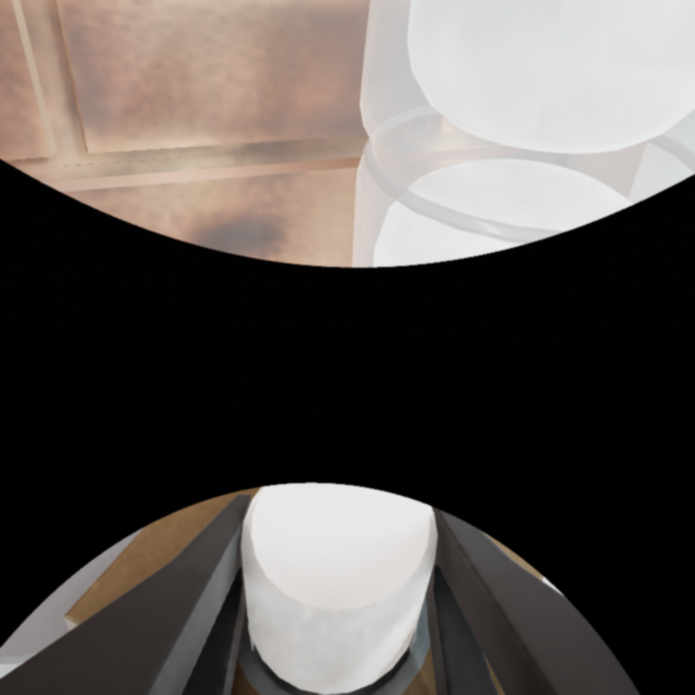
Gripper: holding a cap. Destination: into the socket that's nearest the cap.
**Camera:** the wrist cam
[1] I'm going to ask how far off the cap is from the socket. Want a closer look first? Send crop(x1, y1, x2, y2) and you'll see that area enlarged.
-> crop(180, 405, 470, 695)
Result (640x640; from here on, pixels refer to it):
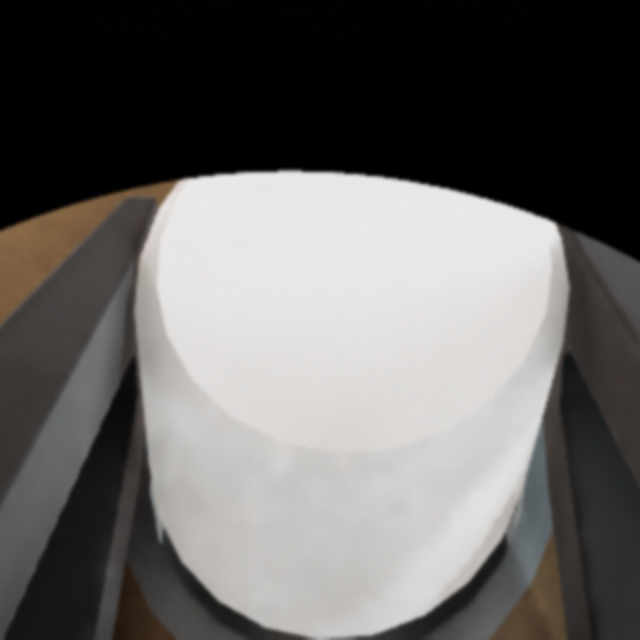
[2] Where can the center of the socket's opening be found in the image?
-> (340, 452)
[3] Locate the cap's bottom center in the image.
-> (340, 427)
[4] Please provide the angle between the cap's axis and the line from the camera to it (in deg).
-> 26.5°
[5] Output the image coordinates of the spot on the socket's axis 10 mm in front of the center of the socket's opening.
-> (344, 394)
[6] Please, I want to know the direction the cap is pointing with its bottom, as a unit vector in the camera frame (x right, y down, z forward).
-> [-0.05, 0.75, 0.66]
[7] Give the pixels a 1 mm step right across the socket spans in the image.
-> 10.2
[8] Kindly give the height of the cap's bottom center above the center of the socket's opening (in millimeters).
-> 5.0 mm
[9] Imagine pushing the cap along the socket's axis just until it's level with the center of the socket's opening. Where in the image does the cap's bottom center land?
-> (339, 455)
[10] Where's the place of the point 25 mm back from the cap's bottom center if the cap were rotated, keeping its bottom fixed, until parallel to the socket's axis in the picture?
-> (350, 264)
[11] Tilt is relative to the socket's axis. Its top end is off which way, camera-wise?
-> Toward the camera.
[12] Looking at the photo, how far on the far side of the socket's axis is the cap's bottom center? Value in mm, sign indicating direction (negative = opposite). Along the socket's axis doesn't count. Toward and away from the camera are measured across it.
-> -0.3
